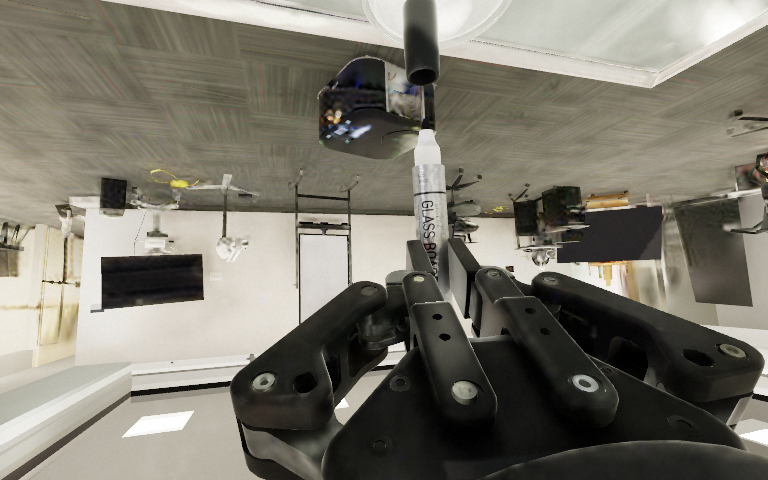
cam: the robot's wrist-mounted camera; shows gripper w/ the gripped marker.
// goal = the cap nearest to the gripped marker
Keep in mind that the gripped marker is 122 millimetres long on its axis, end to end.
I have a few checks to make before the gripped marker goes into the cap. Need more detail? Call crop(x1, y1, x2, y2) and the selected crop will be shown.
crop(340, 50, 480, 190)
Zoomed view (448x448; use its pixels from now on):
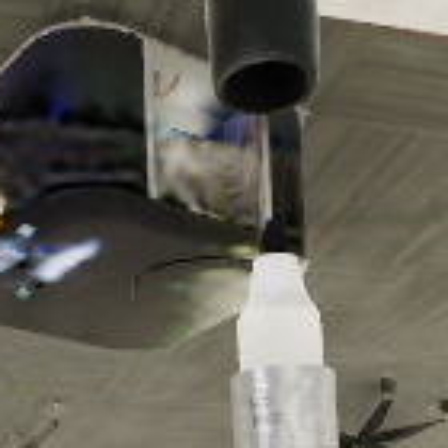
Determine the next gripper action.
Swing the gripped marker's back end 6.0 deg to the near side, pivoting on its leading end. Then guide it straight in.
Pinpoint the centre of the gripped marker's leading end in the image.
(272, 218)
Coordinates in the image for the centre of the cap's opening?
(265, 87)
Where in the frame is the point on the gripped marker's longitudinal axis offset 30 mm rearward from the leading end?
(284, 414)
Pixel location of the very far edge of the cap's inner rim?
(266, 111)
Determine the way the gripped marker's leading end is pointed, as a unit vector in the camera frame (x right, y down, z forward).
[-0.06, -1.00, 0.03]
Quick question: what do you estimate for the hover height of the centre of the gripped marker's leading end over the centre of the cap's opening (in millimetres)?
20.4 mm
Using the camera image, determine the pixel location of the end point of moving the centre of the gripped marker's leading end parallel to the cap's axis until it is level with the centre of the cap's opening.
(265, 93)
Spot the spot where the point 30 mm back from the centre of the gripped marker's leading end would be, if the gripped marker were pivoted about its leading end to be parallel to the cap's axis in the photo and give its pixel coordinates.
(282, 409)
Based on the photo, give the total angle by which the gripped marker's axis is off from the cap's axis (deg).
6.0 deg
